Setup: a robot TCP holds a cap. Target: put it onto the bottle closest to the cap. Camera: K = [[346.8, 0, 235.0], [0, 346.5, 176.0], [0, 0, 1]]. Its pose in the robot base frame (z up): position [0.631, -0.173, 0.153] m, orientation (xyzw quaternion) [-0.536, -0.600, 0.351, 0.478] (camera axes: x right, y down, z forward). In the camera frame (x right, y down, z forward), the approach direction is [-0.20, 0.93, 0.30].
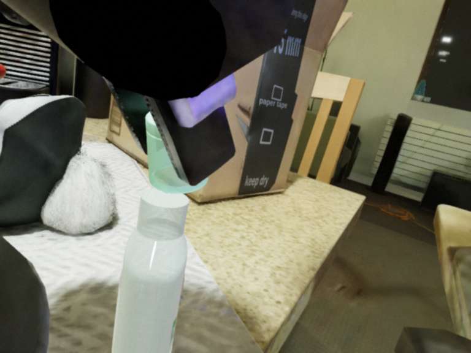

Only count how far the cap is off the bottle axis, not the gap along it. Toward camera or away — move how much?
8 mm toward the camera.

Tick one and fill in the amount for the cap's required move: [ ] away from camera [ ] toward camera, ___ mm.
Toward camera, 8 mm

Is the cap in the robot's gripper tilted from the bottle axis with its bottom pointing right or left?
Right

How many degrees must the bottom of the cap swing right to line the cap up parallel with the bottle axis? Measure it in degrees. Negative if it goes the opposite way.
-8

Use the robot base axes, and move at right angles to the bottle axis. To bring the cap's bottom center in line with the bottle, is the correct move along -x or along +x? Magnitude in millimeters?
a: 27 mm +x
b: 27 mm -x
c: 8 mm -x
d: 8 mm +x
d

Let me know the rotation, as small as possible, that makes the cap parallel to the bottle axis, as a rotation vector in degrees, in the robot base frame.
[-8, -12, 0]
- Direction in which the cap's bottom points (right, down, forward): [-0.07, 0.86, 0.50]
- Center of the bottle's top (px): [165, 197]
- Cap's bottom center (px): [178, 178]
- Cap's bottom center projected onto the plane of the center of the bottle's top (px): [176, 191]

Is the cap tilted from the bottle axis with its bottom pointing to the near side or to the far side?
Far side

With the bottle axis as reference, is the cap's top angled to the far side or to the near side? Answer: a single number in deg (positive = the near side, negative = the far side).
+12

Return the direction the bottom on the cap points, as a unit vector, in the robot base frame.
[-0.21, 0.13, -0.97]
